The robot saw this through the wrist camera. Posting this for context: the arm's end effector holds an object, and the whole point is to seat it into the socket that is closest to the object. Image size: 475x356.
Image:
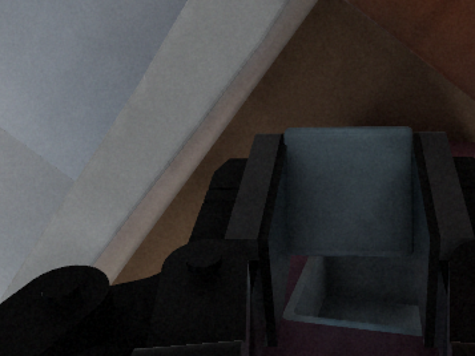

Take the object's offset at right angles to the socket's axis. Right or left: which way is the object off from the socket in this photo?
It's off to the left.
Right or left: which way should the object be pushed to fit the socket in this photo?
It should be pushed to the right.
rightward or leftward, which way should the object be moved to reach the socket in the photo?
rightward
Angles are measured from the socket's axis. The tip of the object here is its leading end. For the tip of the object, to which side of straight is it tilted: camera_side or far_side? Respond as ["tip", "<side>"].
["tip", "camera_side"]
